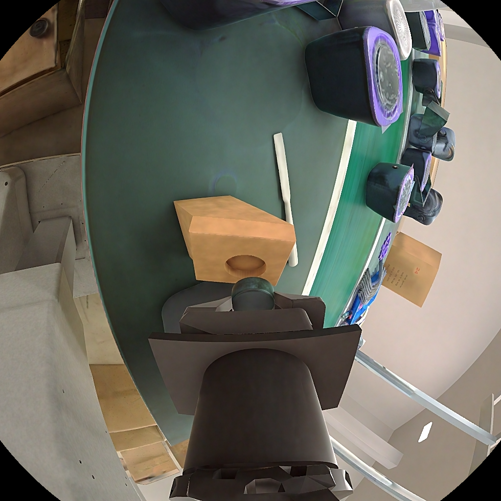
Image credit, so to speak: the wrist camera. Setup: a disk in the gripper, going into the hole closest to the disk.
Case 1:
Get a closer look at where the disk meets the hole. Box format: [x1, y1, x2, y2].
[190, 230, 300, 340]
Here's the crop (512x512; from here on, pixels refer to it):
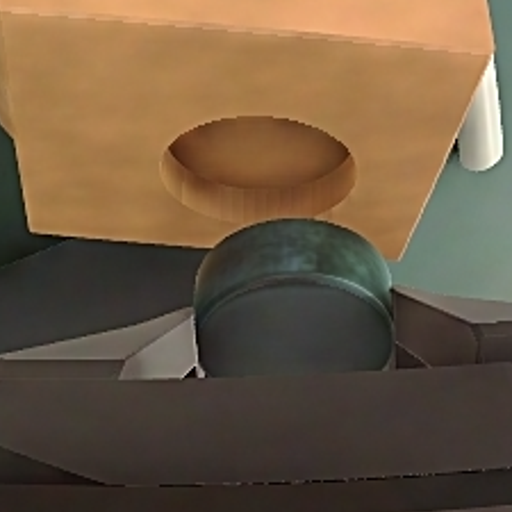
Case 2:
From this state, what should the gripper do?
Swing the disk's rear end 16° farther from the camera, pivoting on its leading end. Move the disk 7 mm left and 5 mm closer to the camera. Then slide it straight in.
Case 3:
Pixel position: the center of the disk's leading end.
x=293, y=288
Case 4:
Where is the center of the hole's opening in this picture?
x=258, y=175
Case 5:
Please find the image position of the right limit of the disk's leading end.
x=390, y=288
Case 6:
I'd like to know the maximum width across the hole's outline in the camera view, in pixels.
197 px
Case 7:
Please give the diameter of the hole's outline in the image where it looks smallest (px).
108 px
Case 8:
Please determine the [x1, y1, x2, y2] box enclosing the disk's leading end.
[196, 217, 390, 350]
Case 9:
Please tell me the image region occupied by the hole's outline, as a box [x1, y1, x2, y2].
[159, 116, 356, 224]
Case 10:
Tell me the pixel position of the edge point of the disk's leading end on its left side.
x=195, y=287
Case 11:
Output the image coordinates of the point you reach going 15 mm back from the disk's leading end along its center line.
x=294, y=346
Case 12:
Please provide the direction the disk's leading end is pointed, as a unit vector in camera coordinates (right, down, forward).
[-0.01, -0.58, 0.81]
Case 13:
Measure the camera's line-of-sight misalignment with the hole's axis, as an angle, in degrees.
57°
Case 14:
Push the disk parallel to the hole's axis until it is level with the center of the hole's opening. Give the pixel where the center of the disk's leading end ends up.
x=293, y=190
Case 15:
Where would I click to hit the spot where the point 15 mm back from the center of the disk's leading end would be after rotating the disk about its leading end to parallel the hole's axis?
x=292, y=358
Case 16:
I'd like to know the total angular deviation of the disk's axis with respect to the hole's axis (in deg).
17°
